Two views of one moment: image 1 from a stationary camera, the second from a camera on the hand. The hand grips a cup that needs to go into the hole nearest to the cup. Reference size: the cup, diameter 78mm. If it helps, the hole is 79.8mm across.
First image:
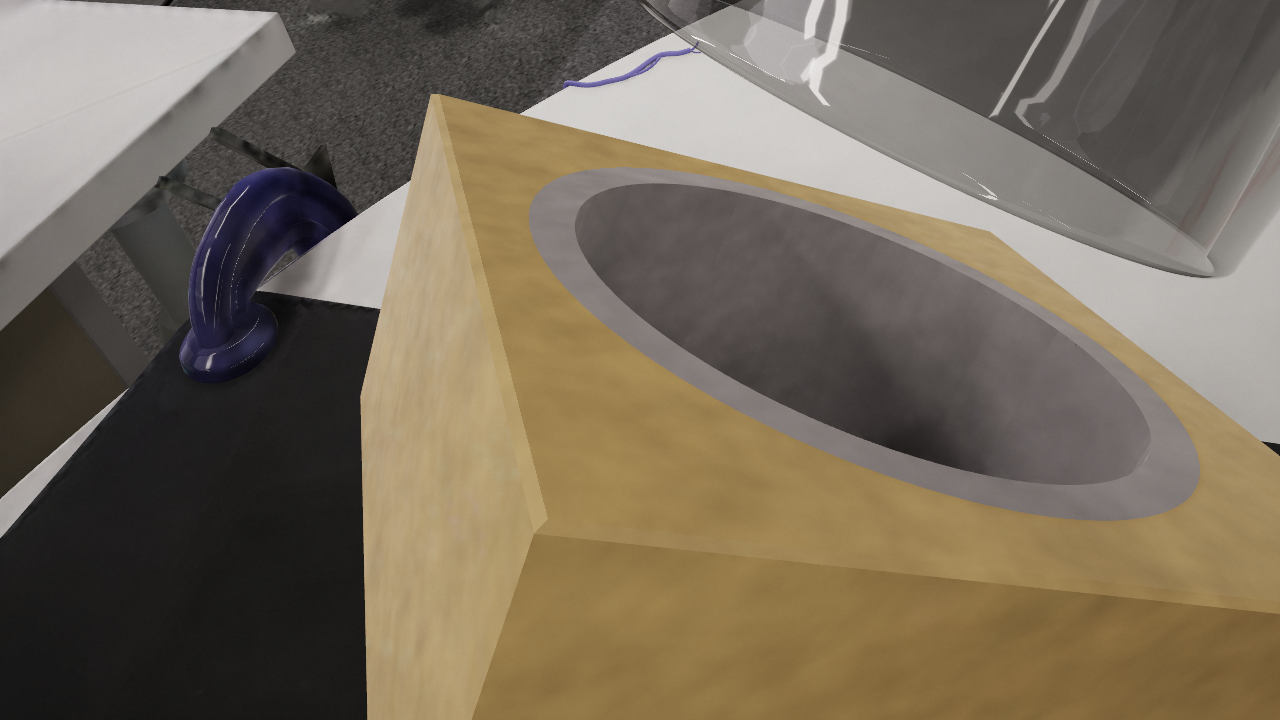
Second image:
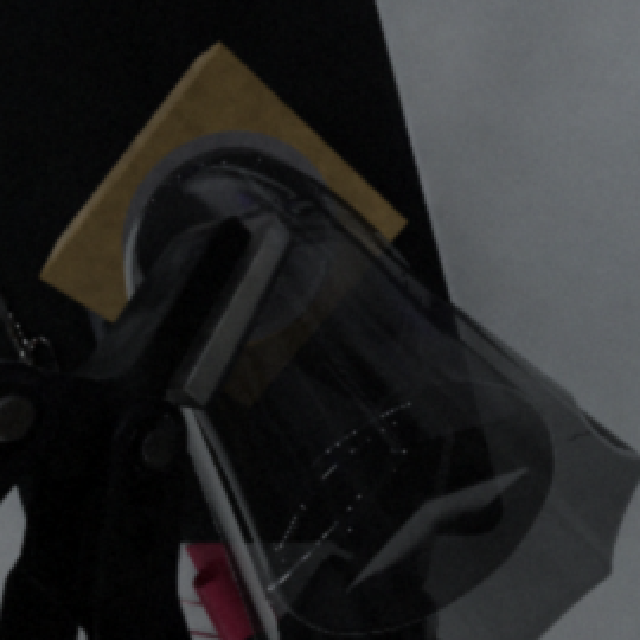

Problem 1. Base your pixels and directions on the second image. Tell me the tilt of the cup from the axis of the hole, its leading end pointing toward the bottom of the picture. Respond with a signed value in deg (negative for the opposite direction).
-4
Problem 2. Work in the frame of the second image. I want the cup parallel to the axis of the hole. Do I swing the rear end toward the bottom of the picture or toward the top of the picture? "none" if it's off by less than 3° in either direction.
Up
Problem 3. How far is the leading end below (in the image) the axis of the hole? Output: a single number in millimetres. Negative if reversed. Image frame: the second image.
-1.2
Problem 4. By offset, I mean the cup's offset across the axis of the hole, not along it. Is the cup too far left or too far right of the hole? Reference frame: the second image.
left
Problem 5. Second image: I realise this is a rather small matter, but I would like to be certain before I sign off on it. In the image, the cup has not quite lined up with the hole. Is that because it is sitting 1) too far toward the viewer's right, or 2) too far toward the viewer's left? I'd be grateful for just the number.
2
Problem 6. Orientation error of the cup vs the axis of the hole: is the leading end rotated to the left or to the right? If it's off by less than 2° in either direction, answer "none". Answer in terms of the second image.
Left
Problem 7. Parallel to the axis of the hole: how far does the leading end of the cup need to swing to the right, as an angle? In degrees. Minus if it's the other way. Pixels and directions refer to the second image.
3
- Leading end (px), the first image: (917, 116)
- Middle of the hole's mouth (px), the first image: (859, 306)
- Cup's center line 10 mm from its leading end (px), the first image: (960, 37)
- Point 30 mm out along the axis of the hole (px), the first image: (954, 92)
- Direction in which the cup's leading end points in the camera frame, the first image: [-0.39, 0.83, 0.41]
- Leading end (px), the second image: (235, 262)
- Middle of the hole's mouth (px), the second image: (235, 245)
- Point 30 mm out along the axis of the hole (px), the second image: (253, 267)
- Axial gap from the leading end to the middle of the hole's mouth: 26.5 mm
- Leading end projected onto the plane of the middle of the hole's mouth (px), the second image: (221, 243)
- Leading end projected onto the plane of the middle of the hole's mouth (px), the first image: (833, 309)
